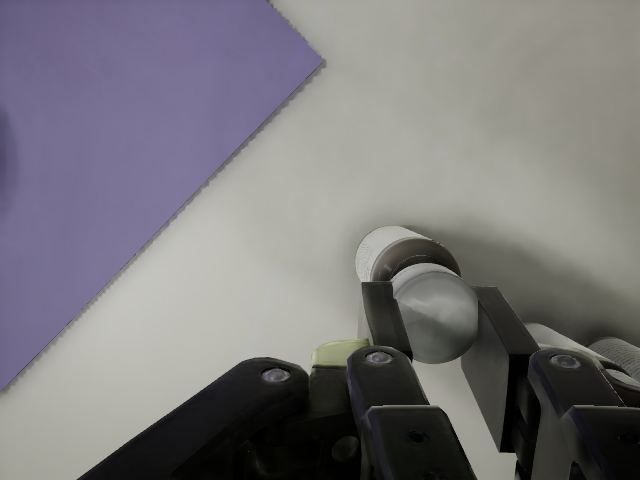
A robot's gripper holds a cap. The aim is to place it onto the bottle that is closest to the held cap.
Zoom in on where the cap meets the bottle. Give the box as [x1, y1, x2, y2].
[340, 220, 500, 380]
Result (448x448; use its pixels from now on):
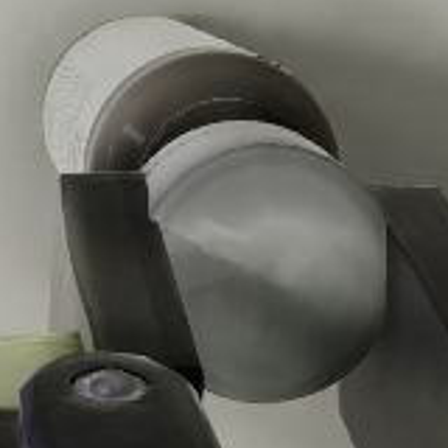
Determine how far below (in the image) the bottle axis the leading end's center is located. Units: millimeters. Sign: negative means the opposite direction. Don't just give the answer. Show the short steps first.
Leading end at (238, 244), bottle at (233, 193)
Gap along the axis ≈ 7.5 mm
Pushed straight on, it lands at (223, 230)
Its miss has a component of 37.0 px toward the bottom of the picture
Scale that way ≈ 11.15 px/mm
Offset = 37.0 / 11.15 = 3.3 mm
Answer: 3.3
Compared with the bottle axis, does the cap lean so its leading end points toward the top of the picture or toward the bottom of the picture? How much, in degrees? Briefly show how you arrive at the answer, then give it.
Leading end at (238, 244)
10 mm back along its center line: (260, 267)
If it were straight, that would be at (259, 264)
The difference has a component of 3.0 px toward the bottom of the picture
At about 12.3 px/mm, that's 3.0 / 12.3 = 0.2 mm
Its tail end leans asin(0.2 / 10) = 1° that way, so its leading end points toward the top of the picture
Answer: Up, 1°
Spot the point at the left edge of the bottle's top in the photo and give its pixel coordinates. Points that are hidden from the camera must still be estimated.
(143, 193)
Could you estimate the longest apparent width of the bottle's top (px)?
181 px
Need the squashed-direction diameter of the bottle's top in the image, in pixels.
176 px
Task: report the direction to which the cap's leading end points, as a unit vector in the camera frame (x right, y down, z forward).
[-0.04, -0.10, 0.99]
